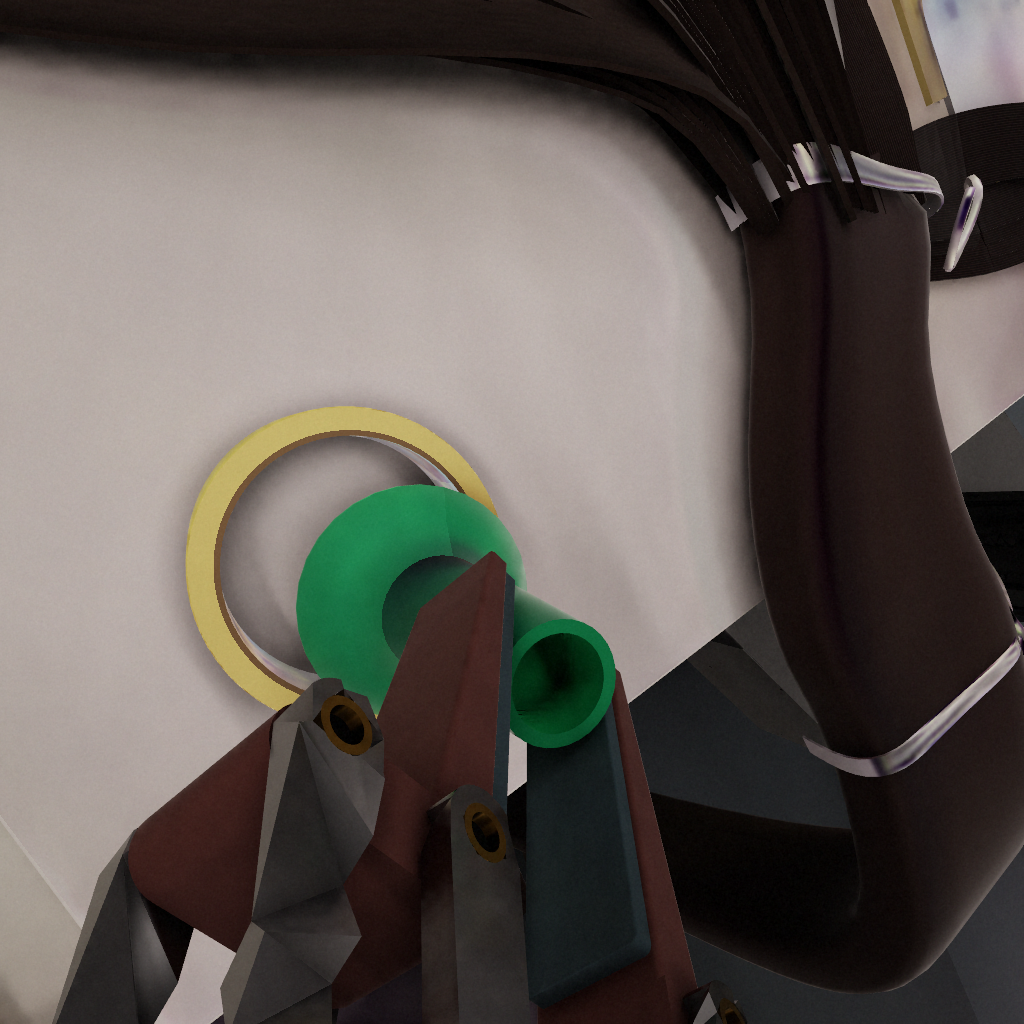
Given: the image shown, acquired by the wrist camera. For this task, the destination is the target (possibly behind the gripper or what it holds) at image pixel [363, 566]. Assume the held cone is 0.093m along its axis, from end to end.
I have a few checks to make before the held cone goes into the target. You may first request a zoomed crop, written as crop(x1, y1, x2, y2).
crop(100, 340, 650, 890)
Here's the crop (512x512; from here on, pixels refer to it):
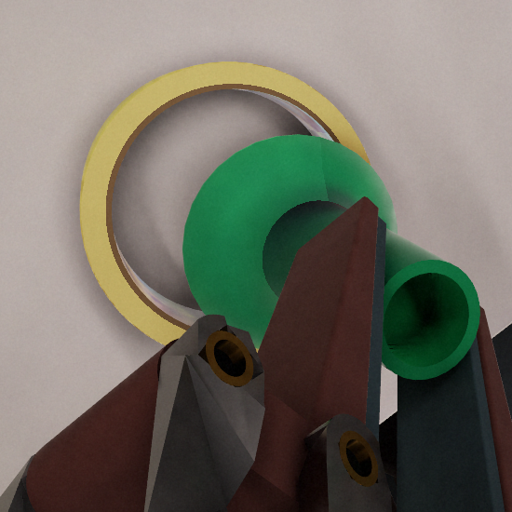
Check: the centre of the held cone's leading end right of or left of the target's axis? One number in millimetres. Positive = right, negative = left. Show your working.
Leading end at (295, 242), target at (244, 211)
Gap along the axis ≈ 4.4 mm
Pushed straight in, it lands at (291, 240)
Its miss has a component of 46.8 px right
Scale that way ≈ 3.07 px/mm
Offset = 46.8 / 3.07 = 15.2 mm
Final answer: 15.2
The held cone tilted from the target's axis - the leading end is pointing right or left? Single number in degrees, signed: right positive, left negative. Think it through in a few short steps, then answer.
Leading end at (295, 242)
50 mm back along its center line: (347, 277)
If it were straight, that would be at (349, 267)
The difference has a component of 1.8 px left
At about 3.78 px/mm, that's 1.8 / 3.78 = 0.5 mm
Its tail end leans asin(0.5 / 50) = 1° that way, so its leading end points right
Final answer: 1
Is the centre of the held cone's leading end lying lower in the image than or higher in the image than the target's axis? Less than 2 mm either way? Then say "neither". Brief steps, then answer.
Leading end at (295, 242), target at (244, 211)
Gap along the axis ≈ 4.4 mm
Pushed straight in, it lands at (291, 240)
Its miss has a component of 31.6 px down in the image
Scale that way ≈ 3.1 px/mm
Offset = 31.6 / 3.1 = 10.2 mm
Final answer: lower
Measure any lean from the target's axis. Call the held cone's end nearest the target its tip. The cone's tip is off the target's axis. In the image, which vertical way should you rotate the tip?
Down
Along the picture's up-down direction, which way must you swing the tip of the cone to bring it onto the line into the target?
Downward
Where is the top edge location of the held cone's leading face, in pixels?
(296, 133)
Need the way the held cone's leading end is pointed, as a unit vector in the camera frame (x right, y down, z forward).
[-0.39, -0.05, 0.92]
